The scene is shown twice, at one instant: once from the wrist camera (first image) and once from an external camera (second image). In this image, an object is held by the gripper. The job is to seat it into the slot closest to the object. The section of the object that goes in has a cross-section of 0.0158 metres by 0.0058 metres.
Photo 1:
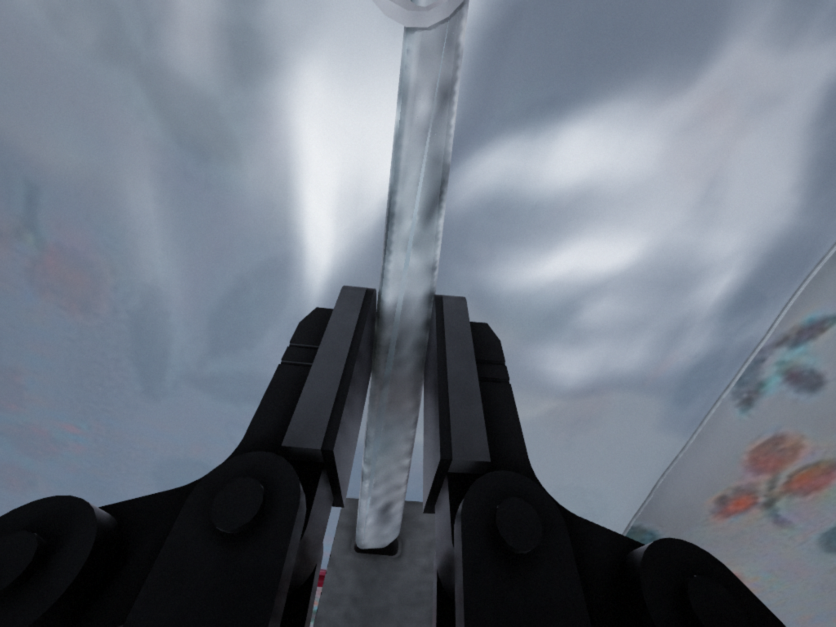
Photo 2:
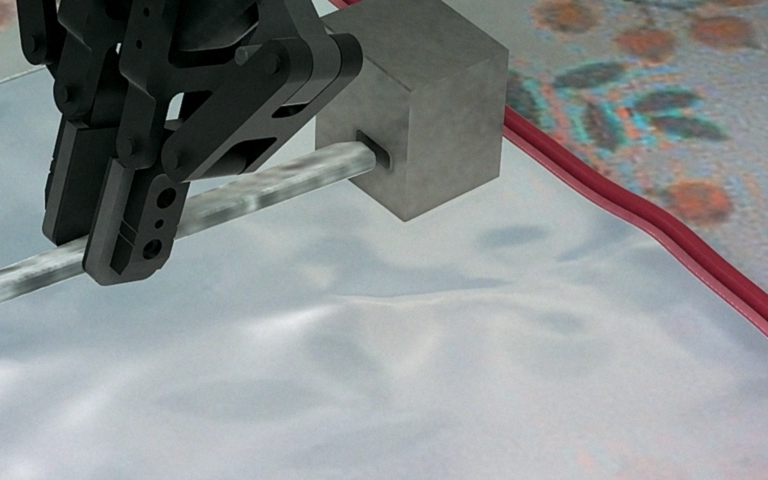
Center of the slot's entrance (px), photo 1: (376, 544)
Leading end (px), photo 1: (377, 542)
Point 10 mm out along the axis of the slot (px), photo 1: (378, 528)
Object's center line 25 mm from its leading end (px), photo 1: (382, 502)
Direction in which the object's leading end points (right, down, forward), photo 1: [-0.12, 0.88, 0.47]
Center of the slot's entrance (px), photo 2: (372, 149)
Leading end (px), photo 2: (367, 150)
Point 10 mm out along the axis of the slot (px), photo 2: (345, 161)
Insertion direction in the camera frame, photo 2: [0.79, -0.36, 0.49]
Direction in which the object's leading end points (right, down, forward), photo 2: [0.78, -0.31, 0.54]
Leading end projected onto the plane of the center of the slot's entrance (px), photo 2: (372, 148)
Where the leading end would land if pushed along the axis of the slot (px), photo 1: (377, 544)
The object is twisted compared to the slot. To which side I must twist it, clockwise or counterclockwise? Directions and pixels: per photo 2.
Clockwise
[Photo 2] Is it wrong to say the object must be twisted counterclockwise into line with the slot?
Yes
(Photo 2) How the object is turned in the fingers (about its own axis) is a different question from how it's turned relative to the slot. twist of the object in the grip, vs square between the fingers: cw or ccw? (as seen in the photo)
ccw
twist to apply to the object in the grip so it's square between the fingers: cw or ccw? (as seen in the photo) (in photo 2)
cw
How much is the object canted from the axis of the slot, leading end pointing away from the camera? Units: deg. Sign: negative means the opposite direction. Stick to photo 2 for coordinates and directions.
3
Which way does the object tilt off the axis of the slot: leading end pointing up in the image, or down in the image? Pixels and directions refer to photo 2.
Down
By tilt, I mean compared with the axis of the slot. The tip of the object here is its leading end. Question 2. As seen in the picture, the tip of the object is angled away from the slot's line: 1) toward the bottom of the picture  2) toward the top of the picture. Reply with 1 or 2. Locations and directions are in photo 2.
1
